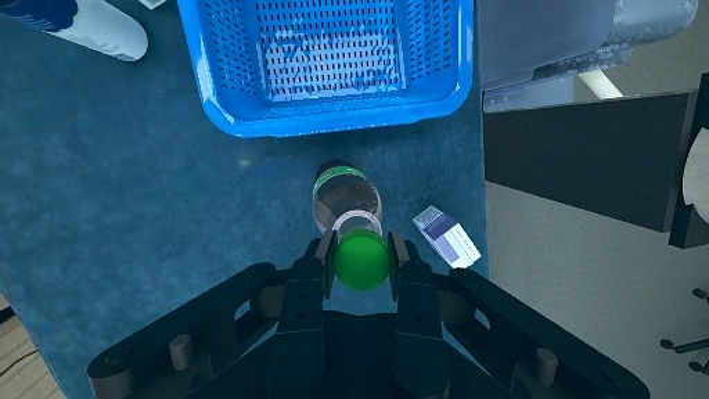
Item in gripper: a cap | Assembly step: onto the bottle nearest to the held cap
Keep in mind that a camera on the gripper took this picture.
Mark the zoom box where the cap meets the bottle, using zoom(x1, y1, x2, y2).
zoom(270, 170, 410, 310)
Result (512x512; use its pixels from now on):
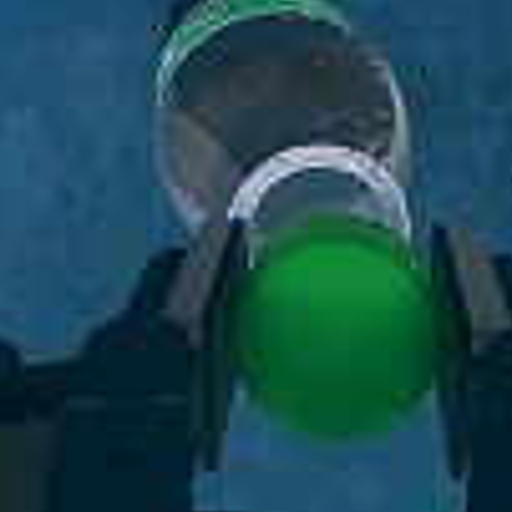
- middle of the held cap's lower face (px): (337, 309)
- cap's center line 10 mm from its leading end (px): (336, 327)
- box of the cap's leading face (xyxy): [239, 211, 435, 405]
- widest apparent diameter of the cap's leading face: 197 px
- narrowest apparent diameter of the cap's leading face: 192 px
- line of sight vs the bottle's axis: 26 degrees
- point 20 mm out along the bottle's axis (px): (353, 331)
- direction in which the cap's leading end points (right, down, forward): [0.04, -0.06, 1.00]
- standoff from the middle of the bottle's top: 7.0 mm
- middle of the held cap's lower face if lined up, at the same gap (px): (339, 291)
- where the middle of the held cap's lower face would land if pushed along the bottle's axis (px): (330, 289)
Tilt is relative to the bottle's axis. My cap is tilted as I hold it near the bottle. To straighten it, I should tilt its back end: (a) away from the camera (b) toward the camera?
a
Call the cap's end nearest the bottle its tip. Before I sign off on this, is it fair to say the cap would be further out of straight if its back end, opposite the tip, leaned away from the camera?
No
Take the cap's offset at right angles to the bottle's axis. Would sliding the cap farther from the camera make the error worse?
Yes
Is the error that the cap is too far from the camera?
Yes
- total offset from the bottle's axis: 3.0 mm
